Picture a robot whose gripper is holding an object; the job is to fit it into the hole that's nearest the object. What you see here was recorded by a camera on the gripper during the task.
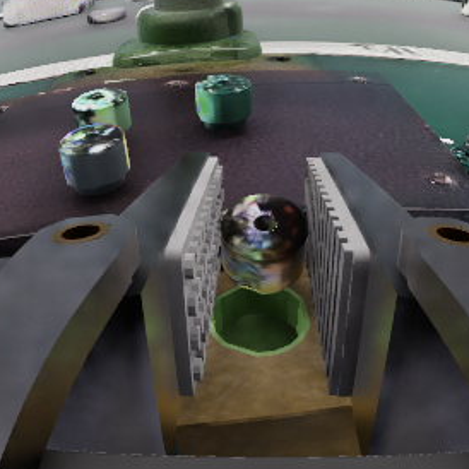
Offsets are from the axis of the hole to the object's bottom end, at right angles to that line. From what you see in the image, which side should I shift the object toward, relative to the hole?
The left
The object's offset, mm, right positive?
0.9 mm
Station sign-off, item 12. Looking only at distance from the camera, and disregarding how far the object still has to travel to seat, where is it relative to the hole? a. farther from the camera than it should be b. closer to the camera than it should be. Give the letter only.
a
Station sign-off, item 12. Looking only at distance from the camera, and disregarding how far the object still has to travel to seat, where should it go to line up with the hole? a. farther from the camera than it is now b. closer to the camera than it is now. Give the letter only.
b
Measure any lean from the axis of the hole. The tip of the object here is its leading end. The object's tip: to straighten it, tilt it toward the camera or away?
Toward, by 12°.
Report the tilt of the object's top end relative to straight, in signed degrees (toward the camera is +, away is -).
+12°
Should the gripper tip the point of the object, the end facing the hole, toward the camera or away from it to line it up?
Toward the camera
